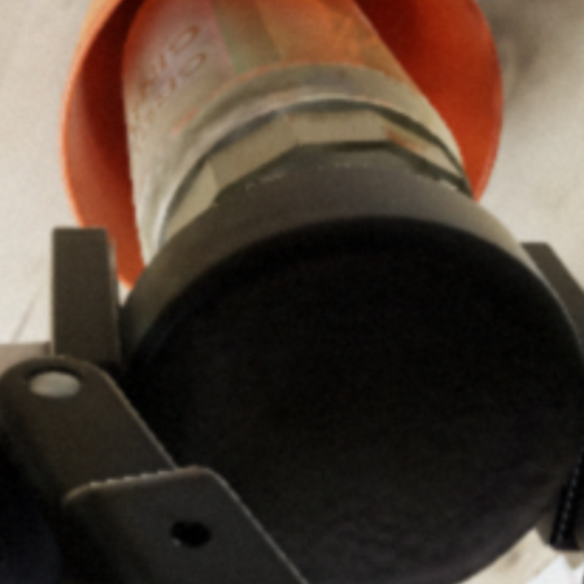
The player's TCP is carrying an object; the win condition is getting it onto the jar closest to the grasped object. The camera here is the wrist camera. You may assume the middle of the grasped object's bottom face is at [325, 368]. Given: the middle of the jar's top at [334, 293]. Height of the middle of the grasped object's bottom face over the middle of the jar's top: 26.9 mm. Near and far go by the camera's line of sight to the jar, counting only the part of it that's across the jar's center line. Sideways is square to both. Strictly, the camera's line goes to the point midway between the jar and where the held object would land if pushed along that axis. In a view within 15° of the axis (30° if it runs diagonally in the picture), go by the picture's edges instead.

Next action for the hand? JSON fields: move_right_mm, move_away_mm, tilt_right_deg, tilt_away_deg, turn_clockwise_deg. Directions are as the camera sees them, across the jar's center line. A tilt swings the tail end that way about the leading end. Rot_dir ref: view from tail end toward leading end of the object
{"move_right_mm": 4.3, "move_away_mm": 6.5, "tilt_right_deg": 1, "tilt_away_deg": 0, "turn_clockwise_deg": 0}
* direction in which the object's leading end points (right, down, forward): [-0.03, -0.50, 0.86]
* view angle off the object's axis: 32°
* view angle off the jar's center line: 29°
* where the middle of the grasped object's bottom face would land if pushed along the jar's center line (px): [286, 265]
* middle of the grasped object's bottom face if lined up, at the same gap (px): [380, 399]
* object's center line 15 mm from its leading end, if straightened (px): [353, 440]
